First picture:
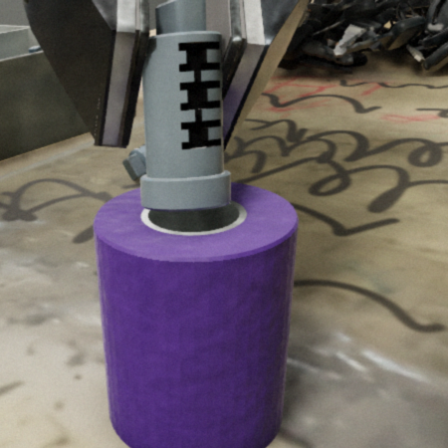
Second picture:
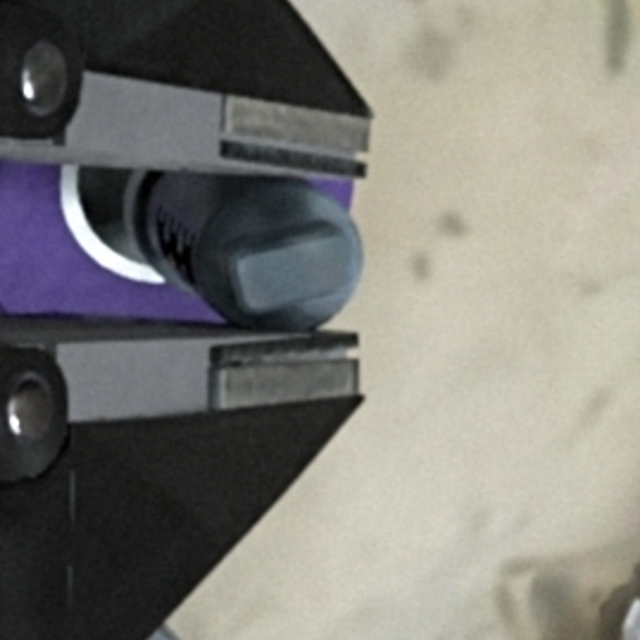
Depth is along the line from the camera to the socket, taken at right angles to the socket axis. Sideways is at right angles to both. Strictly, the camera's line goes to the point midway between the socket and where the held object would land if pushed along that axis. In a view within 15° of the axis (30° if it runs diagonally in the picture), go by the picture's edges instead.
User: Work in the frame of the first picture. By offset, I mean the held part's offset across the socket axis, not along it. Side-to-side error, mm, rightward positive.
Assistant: -1.2 mm

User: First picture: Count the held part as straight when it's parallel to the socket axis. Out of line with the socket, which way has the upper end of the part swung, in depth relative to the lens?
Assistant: Away from the lens

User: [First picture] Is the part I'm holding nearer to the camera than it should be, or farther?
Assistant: It's nearer than it should be.

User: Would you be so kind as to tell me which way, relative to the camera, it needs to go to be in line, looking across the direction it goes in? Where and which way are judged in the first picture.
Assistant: Away from the camera
